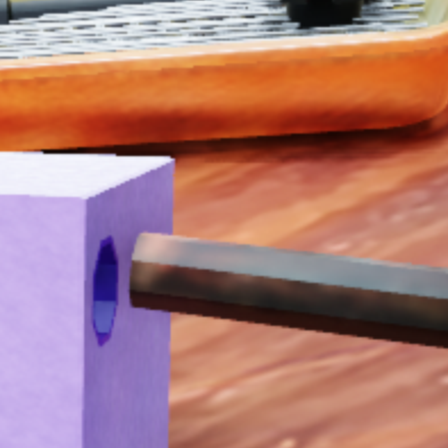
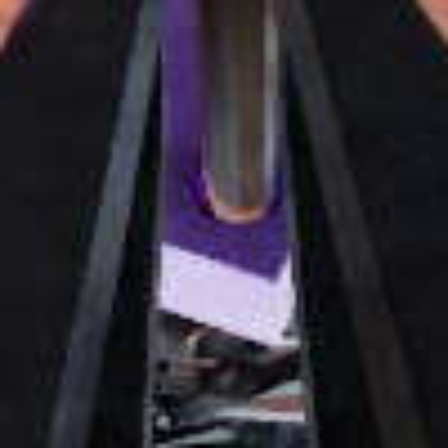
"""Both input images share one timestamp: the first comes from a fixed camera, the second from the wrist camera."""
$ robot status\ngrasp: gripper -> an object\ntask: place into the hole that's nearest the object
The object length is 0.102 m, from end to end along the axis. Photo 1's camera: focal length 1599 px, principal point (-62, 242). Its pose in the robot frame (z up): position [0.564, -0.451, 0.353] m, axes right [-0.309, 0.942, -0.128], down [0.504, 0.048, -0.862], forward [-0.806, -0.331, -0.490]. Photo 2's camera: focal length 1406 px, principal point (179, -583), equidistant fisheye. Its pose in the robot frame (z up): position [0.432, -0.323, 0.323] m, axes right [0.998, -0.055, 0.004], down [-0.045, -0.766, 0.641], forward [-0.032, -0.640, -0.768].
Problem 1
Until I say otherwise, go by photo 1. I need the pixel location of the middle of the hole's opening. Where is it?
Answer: (105, 290)
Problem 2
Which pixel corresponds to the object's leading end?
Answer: (137, 269)
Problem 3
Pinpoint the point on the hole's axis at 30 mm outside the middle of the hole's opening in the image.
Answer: (412, 309)
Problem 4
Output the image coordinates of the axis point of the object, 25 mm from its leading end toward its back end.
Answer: (395, 301)
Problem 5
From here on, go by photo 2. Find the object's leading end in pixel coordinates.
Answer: (240, 195)
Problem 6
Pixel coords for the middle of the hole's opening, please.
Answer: (238, 182)
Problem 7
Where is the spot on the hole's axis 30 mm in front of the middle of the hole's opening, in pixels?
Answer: (232, 89)
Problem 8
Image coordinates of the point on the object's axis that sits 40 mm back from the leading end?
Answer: (234, 34)
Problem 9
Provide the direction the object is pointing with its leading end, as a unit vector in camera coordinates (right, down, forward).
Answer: [0.05, 0.81, 0.58]
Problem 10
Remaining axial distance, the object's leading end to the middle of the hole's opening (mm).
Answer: 3 mm
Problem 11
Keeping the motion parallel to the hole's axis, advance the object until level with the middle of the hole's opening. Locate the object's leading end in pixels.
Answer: (240, 204)
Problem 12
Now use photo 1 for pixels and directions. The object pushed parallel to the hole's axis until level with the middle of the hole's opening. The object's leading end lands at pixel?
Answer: (102, 267)
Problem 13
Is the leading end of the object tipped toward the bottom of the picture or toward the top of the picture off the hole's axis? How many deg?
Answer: up, 4°
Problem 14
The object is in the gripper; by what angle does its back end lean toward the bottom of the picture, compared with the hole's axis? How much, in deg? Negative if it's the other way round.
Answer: 4
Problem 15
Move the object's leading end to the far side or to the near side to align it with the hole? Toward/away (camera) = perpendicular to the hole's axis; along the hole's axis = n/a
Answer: far side
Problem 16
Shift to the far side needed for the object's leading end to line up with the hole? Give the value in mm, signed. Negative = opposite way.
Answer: 2
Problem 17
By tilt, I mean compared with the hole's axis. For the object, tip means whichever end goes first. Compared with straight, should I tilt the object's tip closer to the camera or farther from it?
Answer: Farther from the camera.
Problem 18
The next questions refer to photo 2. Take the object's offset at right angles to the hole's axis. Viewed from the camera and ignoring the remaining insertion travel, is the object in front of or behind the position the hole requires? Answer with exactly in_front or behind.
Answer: in_front
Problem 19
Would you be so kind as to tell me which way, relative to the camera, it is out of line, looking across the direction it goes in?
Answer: Toward the camera
